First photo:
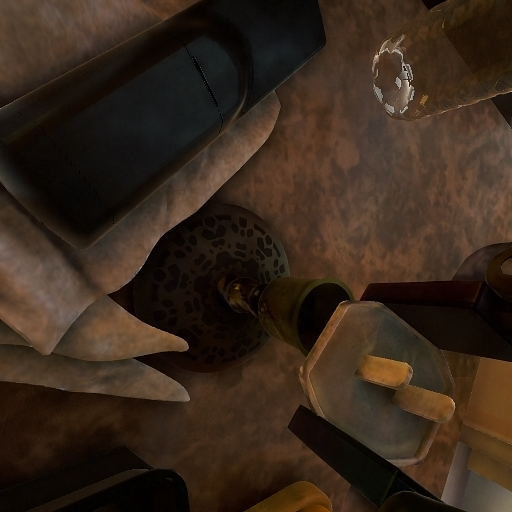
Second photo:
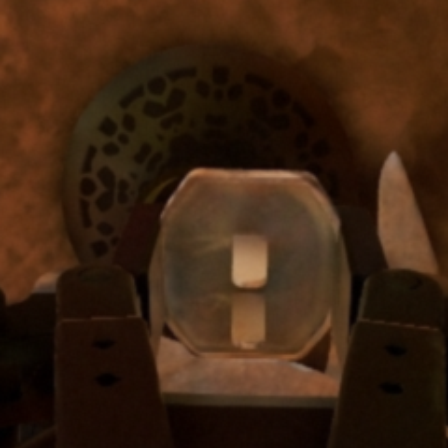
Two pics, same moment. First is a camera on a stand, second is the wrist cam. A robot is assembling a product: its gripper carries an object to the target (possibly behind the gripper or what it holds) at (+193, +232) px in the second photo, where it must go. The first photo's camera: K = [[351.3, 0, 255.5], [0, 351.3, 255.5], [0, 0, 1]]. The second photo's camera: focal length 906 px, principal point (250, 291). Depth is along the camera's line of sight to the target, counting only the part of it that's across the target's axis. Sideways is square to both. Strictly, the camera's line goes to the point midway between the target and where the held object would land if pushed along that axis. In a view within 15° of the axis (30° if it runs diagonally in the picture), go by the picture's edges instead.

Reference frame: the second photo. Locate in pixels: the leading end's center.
(249, 264)
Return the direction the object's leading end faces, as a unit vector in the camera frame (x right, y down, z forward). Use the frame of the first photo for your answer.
[-0.27, 0.16, 0.95]
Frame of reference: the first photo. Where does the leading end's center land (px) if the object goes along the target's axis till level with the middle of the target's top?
(304, 348)
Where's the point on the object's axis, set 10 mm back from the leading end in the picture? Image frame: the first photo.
(401, 386)
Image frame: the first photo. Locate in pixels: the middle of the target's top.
(326, 319)
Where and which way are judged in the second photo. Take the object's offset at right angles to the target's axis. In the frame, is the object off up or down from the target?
down
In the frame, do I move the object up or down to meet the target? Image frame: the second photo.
up
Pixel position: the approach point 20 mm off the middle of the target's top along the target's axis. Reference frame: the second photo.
(186, 245)
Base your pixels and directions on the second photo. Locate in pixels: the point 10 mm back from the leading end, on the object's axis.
(249, 290)
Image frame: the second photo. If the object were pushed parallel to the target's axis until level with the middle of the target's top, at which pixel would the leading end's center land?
(250, 242)
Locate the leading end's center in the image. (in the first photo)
(376, 379)
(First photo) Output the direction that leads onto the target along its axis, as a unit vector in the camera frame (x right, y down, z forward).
[-0.51, -0.05, 0.86]
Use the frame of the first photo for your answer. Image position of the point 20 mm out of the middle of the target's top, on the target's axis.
(372, 333)
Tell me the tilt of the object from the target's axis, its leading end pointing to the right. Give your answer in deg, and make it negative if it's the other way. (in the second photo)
0.3
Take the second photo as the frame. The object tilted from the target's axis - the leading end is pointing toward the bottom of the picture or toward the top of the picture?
up
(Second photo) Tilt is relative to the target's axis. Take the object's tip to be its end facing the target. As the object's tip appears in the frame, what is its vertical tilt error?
Tip tilted up
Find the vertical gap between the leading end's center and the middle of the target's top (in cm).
3.01 cm
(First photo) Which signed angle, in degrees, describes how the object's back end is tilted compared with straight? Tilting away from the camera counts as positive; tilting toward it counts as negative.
-18.1°
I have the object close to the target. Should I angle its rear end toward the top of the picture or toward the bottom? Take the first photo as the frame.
Bottom
